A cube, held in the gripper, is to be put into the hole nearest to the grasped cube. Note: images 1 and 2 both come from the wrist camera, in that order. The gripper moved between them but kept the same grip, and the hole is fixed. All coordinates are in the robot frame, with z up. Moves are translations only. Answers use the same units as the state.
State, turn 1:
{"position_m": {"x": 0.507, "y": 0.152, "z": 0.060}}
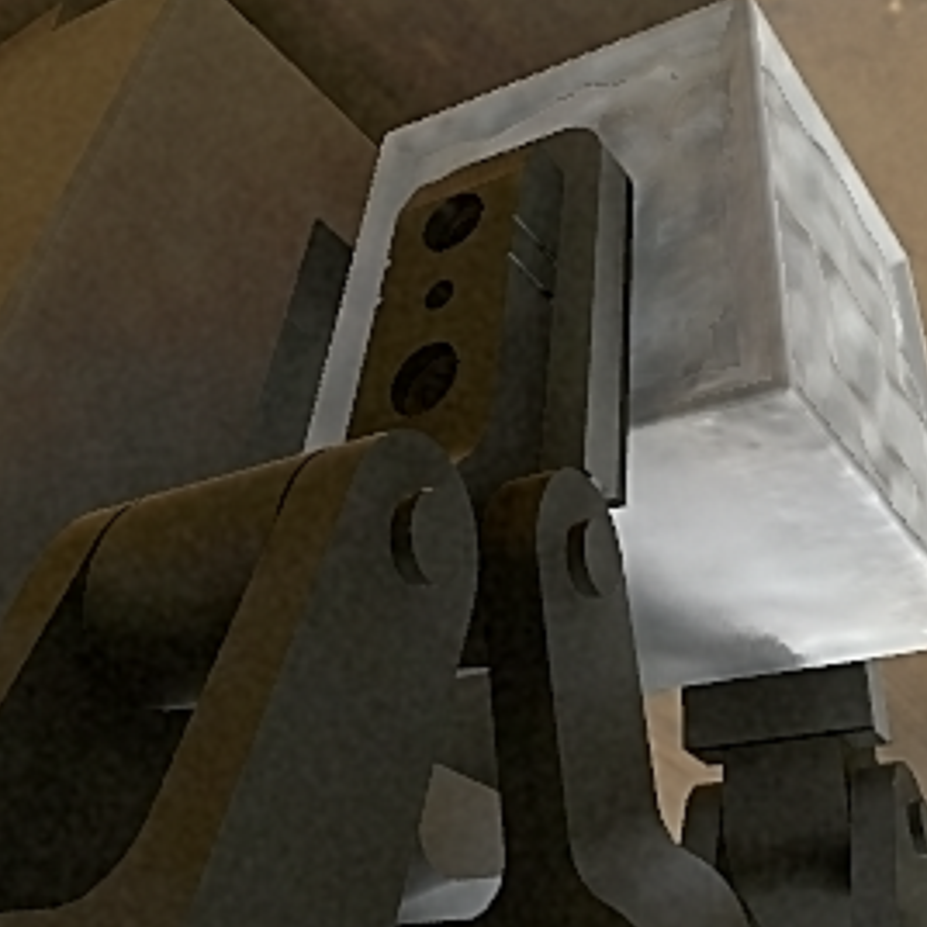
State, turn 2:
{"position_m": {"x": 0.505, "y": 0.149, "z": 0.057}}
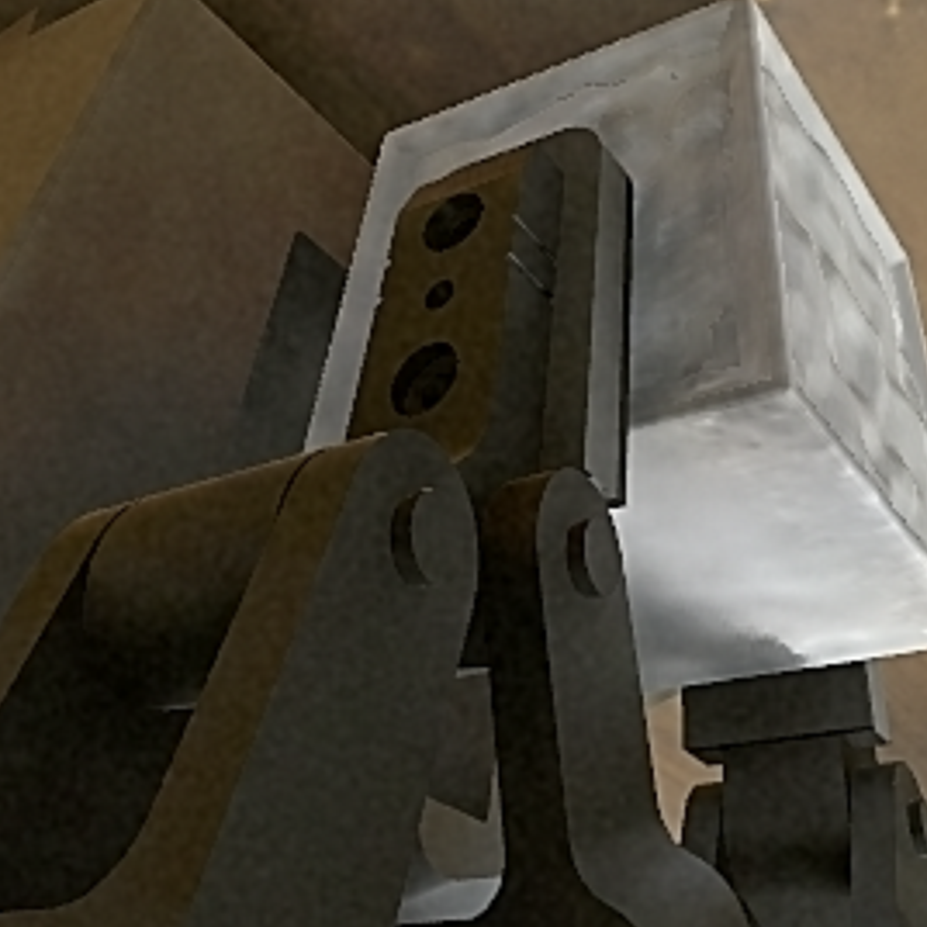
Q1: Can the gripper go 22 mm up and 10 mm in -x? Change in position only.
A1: {"x": -0.010, "y": 0.000, "z": 0.022}
